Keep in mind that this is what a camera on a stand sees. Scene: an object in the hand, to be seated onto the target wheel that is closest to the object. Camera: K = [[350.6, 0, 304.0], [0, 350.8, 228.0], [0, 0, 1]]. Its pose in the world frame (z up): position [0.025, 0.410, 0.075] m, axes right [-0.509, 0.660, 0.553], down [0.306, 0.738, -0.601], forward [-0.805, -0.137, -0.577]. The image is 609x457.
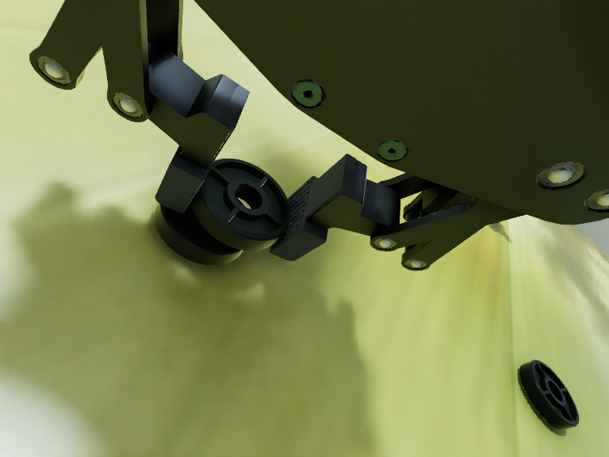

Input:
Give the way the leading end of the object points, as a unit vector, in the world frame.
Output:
[-0.07, -0.06, -1.00]
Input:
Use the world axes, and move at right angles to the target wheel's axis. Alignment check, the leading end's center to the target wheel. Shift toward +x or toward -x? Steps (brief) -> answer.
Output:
Move to the right ≈ -5.7 mm, along [-0.42, 0.91, 0.00]
Move further from the camera ≈ -1.7 mm, along [-0.91, -0.42, 0.00]
x: -5.7 × -0.42 + -1.7 × -0.91 = 3.9 mm
Answer: +x
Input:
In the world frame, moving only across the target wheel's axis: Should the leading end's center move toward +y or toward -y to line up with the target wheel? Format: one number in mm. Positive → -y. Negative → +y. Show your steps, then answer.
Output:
Move to the right ≈ -5.7 mm, along [-0.42, 0.91, 0.00]
Move further from the camera ≈ -1.7 mm, along [-0.91, -0.42, 0.00]
y: -5.7 × 0.91 + -1.7 × -0.42 = -4.5 mm
Answer: 4.5
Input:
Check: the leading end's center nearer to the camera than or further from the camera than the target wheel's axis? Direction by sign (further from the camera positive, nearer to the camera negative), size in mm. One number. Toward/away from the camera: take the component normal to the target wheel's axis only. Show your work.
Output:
Leading end at [238, 209], target wheel at [210, 213]
Gap along the axis ≈ 5.3 mm
Pushed straight on, it lands at [230, 221]
Its miss has a component of 4.0 px further from the camera
Scale that way ≈ 2.4 px/mm
Offset = 4.0 / 2.4 = 1.7 mm
Answer: 1.7
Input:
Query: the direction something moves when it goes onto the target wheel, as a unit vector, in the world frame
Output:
[0.00, 0.00, -1.00]
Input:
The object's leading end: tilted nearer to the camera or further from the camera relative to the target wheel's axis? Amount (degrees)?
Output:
5° further
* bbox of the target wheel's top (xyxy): [161, 177, 253, 253]
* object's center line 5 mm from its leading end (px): [246, 198]
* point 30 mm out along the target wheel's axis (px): [263, 131]
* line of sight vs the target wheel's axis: 48°
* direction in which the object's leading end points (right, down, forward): [-0.55, 0.53, 0.64]
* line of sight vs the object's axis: 45°
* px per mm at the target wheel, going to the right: 3.7
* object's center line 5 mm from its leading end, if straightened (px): [247, 197]
